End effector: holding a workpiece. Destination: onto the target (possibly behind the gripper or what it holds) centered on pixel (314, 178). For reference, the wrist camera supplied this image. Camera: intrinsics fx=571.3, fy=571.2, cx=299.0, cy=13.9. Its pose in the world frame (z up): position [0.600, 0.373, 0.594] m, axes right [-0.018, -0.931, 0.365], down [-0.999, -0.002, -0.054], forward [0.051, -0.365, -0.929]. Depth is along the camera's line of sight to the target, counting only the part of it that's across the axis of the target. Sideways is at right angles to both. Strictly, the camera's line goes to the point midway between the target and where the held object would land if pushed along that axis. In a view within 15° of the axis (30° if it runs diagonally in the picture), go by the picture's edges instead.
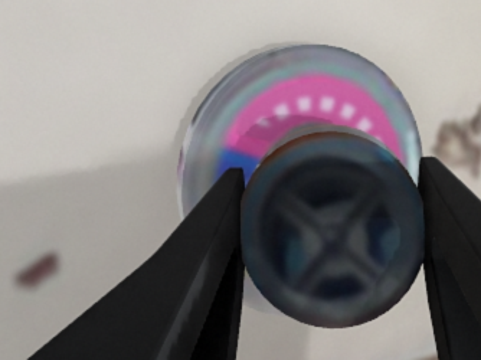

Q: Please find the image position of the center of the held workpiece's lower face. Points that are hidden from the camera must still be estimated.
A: (330, 214)
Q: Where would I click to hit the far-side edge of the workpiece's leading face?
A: (405, 267)
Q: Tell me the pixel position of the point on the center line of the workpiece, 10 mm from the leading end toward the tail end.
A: (331, 230)
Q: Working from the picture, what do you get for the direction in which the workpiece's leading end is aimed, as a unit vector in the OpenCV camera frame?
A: [0.04, 0.04, 1.00]
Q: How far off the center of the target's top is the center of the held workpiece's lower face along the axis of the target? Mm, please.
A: 8 mm
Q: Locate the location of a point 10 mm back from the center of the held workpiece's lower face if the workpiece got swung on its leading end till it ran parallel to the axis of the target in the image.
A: (353, 229)
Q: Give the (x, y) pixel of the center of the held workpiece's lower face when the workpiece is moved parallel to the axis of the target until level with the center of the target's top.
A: (315, 204)
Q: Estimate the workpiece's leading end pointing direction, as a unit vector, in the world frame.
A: [0.01, -0.40, -0.92]
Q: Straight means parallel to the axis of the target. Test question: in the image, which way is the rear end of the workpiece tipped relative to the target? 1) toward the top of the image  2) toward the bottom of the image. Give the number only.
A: 2
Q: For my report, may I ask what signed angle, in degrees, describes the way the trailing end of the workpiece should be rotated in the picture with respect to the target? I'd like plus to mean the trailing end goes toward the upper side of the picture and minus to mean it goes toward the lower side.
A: +13.1°
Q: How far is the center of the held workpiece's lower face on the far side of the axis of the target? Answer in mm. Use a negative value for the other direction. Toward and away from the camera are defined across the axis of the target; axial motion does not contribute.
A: 3
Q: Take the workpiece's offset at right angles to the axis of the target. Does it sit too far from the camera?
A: Yes.
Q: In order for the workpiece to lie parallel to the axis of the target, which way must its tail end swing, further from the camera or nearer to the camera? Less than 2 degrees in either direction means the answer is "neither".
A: Further
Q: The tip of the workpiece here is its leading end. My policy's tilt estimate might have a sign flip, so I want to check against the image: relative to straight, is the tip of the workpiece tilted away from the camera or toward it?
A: The tip is tilted away from the camera.
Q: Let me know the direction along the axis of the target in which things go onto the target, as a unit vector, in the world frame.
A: [0.00, 0.00, -1.00]
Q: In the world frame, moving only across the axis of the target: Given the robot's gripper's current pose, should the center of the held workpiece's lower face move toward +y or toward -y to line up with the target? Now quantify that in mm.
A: 0 mm
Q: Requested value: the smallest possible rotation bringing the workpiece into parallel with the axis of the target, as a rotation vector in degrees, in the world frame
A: [24, 0, 0]
